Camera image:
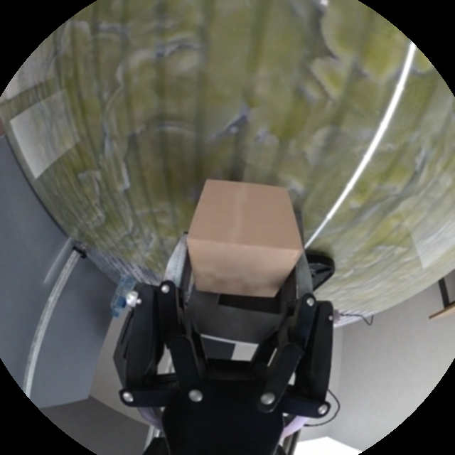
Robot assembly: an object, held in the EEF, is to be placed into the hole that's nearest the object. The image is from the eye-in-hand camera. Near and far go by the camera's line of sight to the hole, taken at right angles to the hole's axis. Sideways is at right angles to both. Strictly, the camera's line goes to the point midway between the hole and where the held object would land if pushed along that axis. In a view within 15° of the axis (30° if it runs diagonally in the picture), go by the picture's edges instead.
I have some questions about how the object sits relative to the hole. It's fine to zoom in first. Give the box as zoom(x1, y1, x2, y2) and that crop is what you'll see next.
zoom(140, 190, 330, 380)
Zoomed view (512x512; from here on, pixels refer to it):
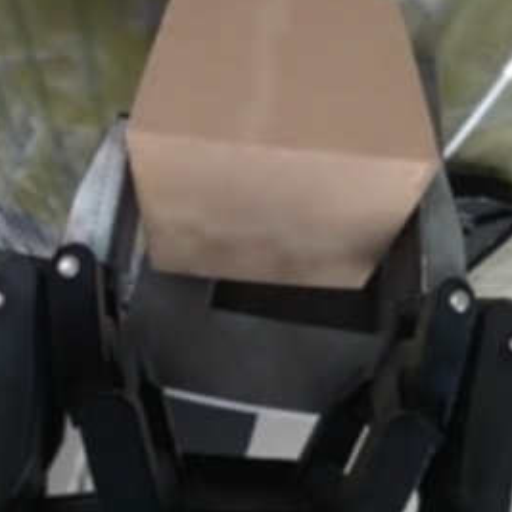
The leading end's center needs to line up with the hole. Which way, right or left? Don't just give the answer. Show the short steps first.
Leading end at [263, 197], hole at [321, 233]
Gap along the axis ≈ 4.4 mm
Pushed straight in, it lands at [262, 203]
Its miss has a component of 66.2 px left
Scale that way ≈ 3.1 px/mm
Offset = 66.2 / 3.1 = 21.4 mm
=> Right
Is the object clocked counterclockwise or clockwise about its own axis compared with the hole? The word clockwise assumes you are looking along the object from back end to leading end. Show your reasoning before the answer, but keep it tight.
Across its leading end, its midline runs from [168, 186] to [356, 205]
Matched to the hole, that would run from [170, 179] to [357, 213]
So it's rolled about 6° counterclockwise
=> Counterclockwise
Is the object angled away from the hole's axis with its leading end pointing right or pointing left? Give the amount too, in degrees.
Right, 2°
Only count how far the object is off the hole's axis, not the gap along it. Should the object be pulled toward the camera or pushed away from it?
pulled
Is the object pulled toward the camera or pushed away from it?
pushed
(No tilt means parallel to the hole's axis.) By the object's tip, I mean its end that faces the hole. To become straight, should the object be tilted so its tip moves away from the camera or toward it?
It should be tilted so its tip moves away from the camera.
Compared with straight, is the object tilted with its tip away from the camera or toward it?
It's tilted with its tip toward the camera.
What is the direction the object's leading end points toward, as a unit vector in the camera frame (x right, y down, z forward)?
[-0.06, 0.70, 0.71]
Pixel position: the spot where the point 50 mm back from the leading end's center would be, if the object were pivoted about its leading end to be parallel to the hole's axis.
[284, 98]
